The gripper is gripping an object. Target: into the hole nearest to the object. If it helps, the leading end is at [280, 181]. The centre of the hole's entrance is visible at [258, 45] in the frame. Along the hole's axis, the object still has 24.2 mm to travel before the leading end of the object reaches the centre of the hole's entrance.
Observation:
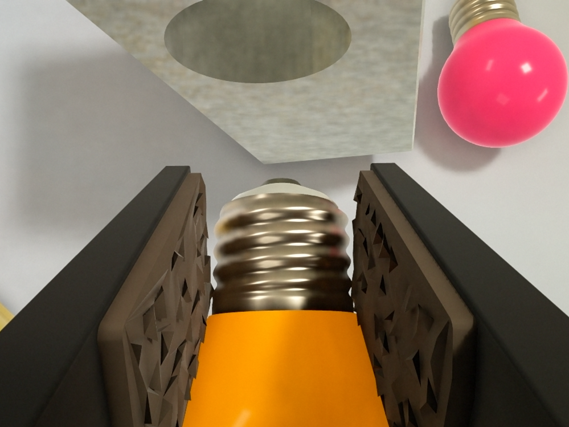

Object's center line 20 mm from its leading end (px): [282, 287]
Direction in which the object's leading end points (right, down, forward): [-0.01, -0.97, 0.26]
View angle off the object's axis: 70°
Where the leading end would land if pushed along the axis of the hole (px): [277, 60]

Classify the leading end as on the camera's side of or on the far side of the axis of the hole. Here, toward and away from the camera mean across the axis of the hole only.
Far side

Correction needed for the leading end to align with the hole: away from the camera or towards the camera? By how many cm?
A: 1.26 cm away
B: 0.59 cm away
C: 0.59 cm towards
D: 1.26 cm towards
C

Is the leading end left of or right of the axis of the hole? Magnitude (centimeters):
0.34 cm right

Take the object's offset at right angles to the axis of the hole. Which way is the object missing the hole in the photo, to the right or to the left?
It's missing it to the right.

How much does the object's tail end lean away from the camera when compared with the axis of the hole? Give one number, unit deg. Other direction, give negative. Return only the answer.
-8

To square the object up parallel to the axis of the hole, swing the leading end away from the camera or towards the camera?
Towards

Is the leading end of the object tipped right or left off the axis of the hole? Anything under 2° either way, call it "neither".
neither
